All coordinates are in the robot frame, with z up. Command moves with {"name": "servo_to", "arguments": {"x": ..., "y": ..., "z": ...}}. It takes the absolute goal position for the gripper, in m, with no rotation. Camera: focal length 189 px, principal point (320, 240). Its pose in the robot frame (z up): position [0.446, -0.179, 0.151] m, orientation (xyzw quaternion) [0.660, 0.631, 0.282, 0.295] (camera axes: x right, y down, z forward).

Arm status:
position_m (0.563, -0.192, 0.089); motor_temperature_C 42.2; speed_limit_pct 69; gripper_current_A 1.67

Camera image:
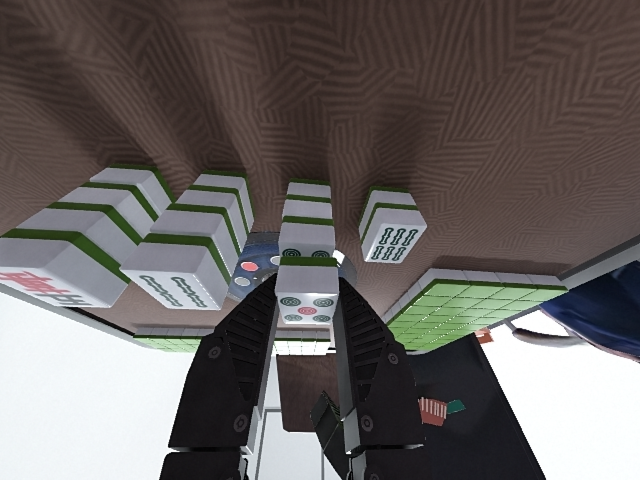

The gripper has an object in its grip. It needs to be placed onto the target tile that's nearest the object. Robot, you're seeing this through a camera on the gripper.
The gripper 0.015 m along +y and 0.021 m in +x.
{"name": "servo_to", "arguments": {"x": 0.584, "y": -0.177, "z": 0.089}}
